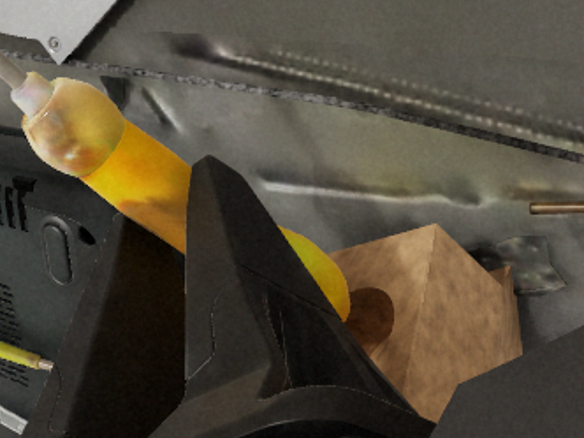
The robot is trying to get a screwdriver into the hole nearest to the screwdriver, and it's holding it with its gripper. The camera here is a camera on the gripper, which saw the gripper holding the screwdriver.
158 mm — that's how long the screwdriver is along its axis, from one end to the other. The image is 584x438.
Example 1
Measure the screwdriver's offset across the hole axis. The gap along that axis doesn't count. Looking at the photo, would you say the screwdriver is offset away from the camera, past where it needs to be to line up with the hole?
Yes
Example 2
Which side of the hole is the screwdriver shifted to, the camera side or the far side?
The far side, 6.8 mm.
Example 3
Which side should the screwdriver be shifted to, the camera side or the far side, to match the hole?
The camera side, 6.8 mm.
